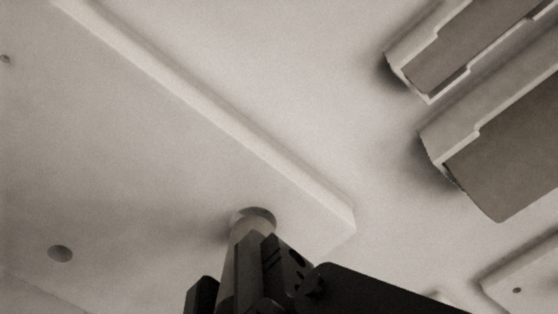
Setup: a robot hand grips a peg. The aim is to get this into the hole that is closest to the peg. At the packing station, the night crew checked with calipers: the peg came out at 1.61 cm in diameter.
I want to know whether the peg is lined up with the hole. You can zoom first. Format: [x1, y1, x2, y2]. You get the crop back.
[200, 180, 300, 280]
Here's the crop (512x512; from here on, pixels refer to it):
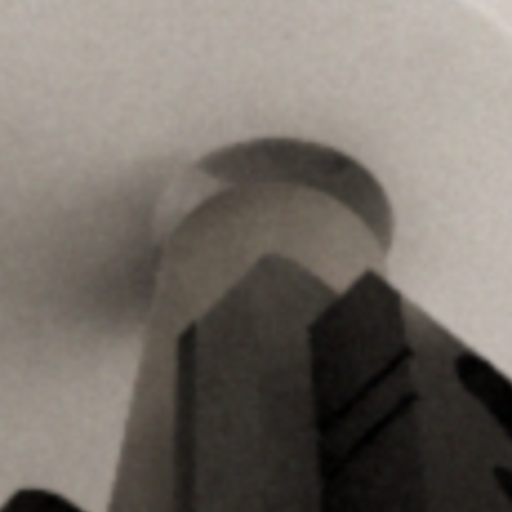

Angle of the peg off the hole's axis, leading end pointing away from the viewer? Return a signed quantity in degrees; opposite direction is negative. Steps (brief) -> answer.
Leading end at (273, 283)
10 mm back along its center line: (264, 354)
If it were straight, that would be at (274, 388)
The difference has a component of 29.5 px toward the viewer
At about 10.67 px/mm, that's 29.5 / 10.67 = 2.8 mm
Its back end leans asin(2.8 / 10) = 16° that way, so its leading end points away from the viewer
So: 16

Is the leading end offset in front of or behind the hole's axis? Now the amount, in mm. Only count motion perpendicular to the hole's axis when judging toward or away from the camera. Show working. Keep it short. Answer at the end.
Leading end at (273, 283), hole at (274, 229)
Gap along the axis ≈ 5.1 mm
Pushed straight in, it lands at (273, 233)
Its miss has a component of 3.4 px away from the viewer
Scale that way ≈ 10.4 px/mm
Offset = 3.4 / 10.4 = 0.3 mm
So: 0.3 mm behind
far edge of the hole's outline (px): (274, 315)
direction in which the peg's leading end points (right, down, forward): [0.02, -0.34, 0.94]
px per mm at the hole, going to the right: 14.1
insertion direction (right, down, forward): [-0.04, -0.58, 0.81]
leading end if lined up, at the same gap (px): (274, 279)
